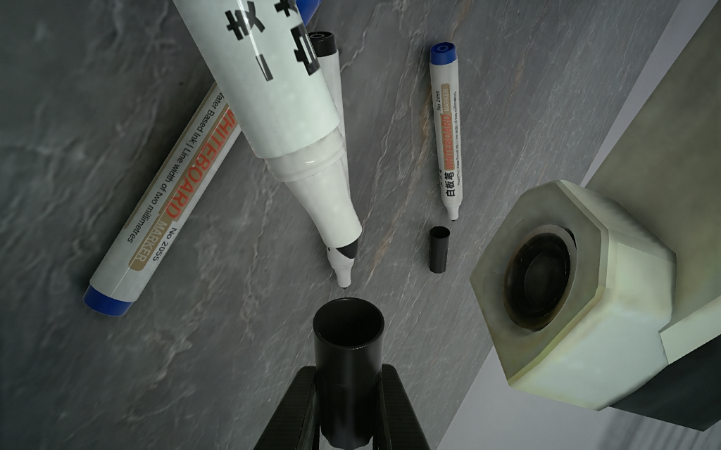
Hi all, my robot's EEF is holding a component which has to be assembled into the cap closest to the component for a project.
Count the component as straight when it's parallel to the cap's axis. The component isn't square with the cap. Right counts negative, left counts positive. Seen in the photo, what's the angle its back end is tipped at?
20.7°
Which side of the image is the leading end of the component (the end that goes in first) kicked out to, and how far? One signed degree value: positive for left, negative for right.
-20.7°
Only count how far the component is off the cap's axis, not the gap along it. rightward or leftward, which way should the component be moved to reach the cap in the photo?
leftward
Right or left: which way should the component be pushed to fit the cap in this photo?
It should be pushed to the left.
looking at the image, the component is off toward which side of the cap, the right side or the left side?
the right side
